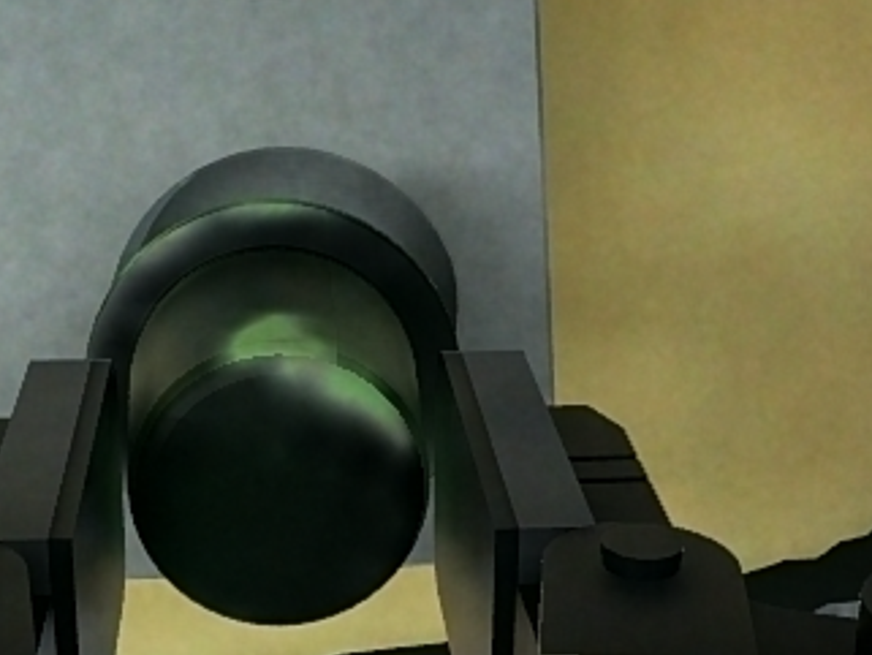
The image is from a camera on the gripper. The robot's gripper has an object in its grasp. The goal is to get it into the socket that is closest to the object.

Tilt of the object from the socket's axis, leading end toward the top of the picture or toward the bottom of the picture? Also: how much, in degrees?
10° up
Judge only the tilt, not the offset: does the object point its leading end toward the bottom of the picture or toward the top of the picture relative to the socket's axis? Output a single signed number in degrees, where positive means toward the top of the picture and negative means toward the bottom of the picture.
10
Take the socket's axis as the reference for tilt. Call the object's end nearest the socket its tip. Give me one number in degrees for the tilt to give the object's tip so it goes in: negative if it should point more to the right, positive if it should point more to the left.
-5°
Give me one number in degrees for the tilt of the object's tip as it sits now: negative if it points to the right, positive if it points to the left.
+5°
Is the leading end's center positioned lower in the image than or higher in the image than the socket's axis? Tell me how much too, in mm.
2.4 mm lower
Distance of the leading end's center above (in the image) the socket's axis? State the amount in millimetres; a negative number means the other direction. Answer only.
-2.4
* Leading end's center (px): (272, 381)
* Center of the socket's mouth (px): (284, 326)
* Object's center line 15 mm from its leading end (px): (276, 436)
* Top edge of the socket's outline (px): (284, 146)
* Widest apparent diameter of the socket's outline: 356 px
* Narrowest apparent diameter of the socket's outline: 351 px
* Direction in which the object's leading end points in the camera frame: [-0.01, -0.32, 0.95]
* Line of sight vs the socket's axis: 8°
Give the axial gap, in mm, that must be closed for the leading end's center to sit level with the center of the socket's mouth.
Hard to tell from nearly end-on: probably 8 to 29 mm. A side view would help.
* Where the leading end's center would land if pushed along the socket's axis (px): (286, 349)
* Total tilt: 11°
